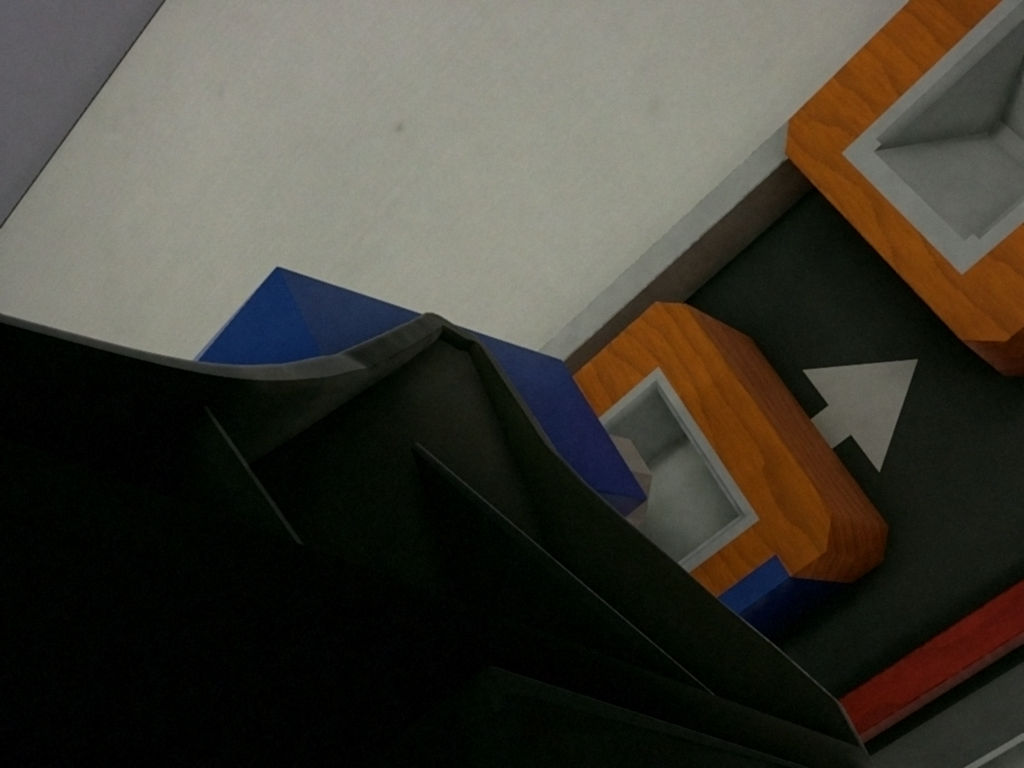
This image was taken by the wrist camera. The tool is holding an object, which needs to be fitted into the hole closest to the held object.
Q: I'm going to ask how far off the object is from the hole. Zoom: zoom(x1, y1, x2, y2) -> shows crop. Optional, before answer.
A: zoom(480, 200, 940, 660)
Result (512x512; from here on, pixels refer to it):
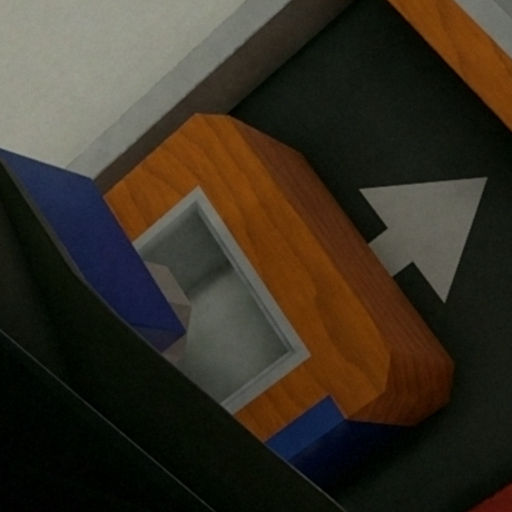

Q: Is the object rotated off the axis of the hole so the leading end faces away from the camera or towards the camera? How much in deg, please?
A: away, 1°

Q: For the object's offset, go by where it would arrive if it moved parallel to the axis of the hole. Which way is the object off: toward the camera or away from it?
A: Toward the camera, 2.4 mm.

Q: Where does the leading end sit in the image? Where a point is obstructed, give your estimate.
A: [136, 322]

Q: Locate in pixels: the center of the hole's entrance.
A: [173, 330]

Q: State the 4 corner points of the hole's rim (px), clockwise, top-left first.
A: [69, 311], [195, 203], [292, 352], [150, 460]

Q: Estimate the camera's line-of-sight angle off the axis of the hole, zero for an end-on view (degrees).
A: 31°

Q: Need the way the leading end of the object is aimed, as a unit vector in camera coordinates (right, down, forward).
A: [0.58, 0.16, 0.80]

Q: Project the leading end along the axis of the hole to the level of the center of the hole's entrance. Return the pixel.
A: [185, 331]
